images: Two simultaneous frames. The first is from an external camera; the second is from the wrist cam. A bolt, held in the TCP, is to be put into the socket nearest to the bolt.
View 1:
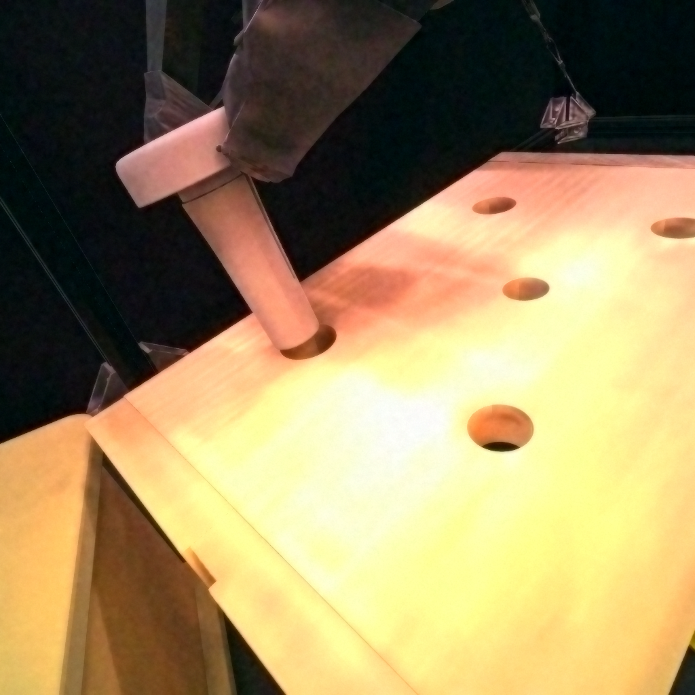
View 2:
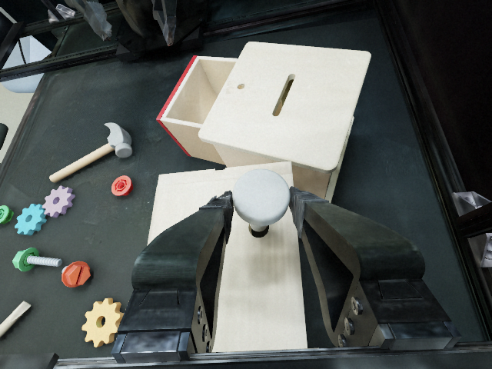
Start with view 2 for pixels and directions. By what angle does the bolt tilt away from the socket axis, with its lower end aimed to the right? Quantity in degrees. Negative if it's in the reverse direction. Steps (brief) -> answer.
Lower end at (258, 223)
50 mm back along its center line: (261, 196)
If it were straight, that would be at (244, 202)
The difference has a component of 16.3 px to the right
At about 1.66 px/mm, that's 16.3 / 1.66 = 9.8 mm
Its upper end leans asin(9.8 / 50) = 11° that way, so its lower end points to the left
Final answer: -11

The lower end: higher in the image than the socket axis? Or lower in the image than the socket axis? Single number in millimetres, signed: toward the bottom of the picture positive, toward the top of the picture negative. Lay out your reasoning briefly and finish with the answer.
Lower end at (258, 223), socket at (258, 227)
Gap along the axis ≈ 3.3 mm
Pushed straight in, it lands at (259, 224)
Its miss has a component of 2.9 px toward the top of the picture
Scale that way ≈ 1.25 px/mm
Offset = 2.9 / 1.25 = 2.3 mm
Final answer: -2.3

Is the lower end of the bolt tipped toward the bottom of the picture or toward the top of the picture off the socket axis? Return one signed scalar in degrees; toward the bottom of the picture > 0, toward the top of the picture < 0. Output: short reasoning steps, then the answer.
Lower end at (258, 223)
50 mm back along its center line: (261, 196)
If it were straight, that would be at (244, 202)
The difference has a component of 5.1 px toward the top of the picture
At about 1.58 px/mm, that's 5.1 / 1.58 = 3.2 mm
Its upper end leans asin(3.2 / 50) = 4° that way, so its lower end points toward the bottom of the picture
Final answer: 4

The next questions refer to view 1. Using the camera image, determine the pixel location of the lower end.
(297, 335)

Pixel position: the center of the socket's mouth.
(307, 340)

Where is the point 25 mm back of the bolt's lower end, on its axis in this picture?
(252, 254)

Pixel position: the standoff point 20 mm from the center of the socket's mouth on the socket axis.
(286, 278)

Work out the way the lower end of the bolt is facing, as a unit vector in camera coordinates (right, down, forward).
[0.40, 0.79, 0.47]

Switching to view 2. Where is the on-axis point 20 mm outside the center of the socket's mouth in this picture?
(254, 220)

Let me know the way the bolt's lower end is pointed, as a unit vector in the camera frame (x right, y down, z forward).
[0.02, 0.46, 0.89]

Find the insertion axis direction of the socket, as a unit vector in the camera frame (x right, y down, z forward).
[0.21, 0.39, 0.89]

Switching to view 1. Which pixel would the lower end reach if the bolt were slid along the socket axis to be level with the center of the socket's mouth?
(300, 344)

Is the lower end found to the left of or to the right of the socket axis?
left

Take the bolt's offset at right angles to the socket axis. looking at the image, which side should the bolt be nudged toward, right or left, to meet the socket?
right
